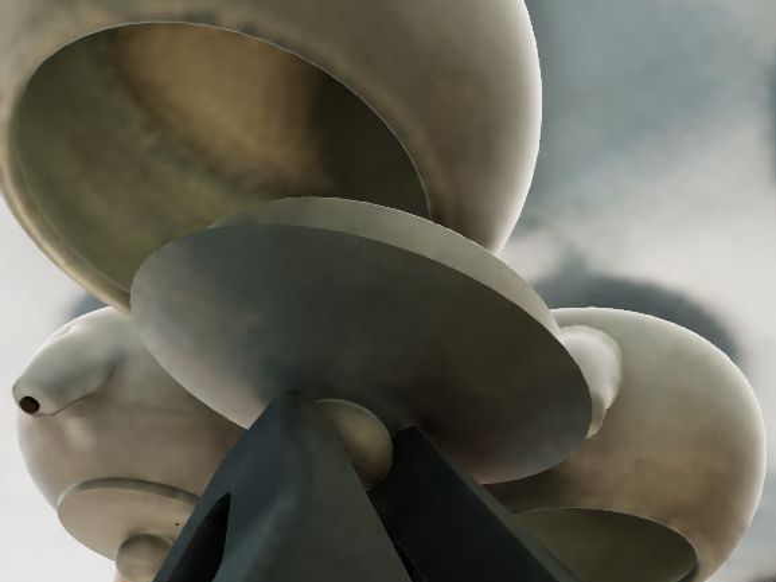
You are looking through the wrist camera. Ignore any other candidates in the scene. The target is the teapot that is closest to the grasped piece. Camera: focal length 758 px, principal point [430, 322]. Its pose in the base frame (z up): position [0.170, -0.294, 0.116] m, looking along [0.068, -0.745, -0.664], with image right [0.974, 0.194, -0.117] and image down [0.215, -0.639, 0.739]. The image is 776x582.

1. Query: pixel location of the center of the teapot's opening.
[222, 217]
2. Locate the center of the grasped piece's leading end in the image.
[374, 330]
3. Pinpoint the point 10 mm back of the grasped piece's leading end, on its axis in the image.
[353, 395]
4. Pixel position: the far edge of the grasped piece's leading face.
[335, 403]
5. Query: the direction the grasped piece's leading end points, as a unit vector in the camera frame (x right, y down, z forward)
[0.22, -0.81, 0.55]
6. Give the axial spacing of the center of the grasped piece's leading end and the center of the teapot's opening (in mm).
6.9
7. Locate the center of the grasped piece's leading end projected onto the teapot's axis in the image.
[205, 253]
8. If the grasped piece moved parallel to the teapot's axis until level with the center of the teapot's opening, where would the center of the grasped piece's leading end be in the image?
[382, 292]
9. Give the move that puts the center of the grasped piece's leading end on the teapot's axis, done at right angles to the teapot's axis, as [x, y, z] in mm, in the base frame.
[-22.2, 7.3, 0.0]
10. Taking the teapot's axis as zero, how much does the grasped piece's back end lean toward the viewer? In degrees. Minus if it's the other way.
-9.3
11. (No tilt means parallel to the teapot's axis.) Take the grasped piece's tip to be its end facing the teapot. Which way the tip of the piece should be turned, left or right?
It should be turned to the left.
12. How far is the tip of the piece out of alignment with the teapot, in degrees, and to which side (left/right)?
3.3 degrees, right
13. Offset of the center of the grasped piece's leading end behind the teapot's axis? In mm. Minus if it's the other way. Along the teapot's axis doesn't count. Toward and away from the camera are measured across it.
+3.8
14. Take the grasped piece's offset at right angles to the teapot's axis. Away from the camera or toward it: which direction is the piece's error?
Away from the camera.
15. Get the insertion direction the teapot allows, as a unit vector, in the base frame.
[0.00, 0.00, -1.00]
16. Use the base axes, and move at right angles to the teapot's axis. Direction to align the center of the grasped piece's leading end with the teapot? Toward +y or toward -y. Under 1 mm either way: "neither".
+y
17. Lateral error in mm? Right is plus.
23.1 mm
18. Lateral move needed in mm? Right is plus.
-23.1 mm
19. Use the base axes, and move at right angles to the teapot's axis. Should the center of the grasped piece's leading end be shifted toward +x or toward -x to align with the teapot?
-x
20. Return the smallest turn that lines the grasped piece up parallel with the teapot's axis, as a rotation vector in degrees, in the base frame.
[-9, 5, 0]
